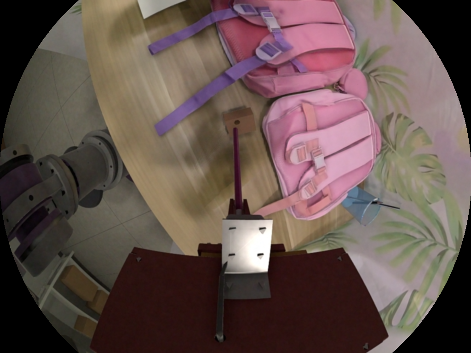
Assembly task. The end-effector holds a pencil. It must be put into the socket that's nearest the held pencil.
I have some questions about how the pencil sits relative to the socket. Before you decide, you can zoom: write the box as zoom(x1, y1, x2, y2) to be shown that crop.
zoom(180, 80, 280, 180)
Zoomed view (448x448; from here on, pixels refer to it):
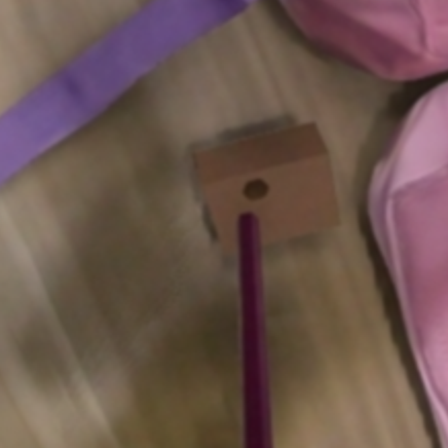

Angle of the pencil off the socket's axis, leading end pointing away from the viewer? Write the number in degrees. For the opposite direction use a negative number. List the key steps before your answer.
If it were straight, the pencil would be seen about 40° from end-on
It's seen about 34° from end-on
Its back end leans 40 - 34 = 6° toward the viewer, so its leading end points away from the viewer
Final answer: 6

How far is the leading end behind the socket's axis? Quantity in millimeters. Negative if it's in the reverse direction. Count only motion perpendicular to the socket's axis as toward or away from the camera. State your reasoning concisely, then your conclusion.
Leading end at (247, 220), socket at (255, 189)
Gap along the axis ≈ 11.5 mm
Pushed straight in, it lands at (242, 201)
Its miss has a component of 8.2 px away from the viewer
Scale that way ≈ 2.06 px/mm
Offset = 8.2 / 2.06 = 4.0 mm
Final answer: 4.0

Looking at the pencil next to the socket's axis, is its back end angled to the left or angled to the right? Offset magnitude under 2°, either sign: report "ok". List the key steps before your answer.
Leading end at (247, 220)
50 mm back along its center line: (251, 308)
If it were straight, that would be at (272, 315)
The difference has a component of 18.3 px to the left
At about 3.13 px/mm, that's 18.3 / 3.13 = 5.8 mm
Its back end leans asin(5.8 / 50) = 7° that way, so its leading end points to the right
Final answer: left

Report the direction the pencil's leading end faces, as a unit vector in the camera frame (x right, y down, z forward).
[-0.03, -0.77, 0.63]

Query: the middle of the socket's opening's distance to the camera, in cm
27.8 cm

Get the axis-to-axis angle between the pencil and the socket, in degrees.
9°
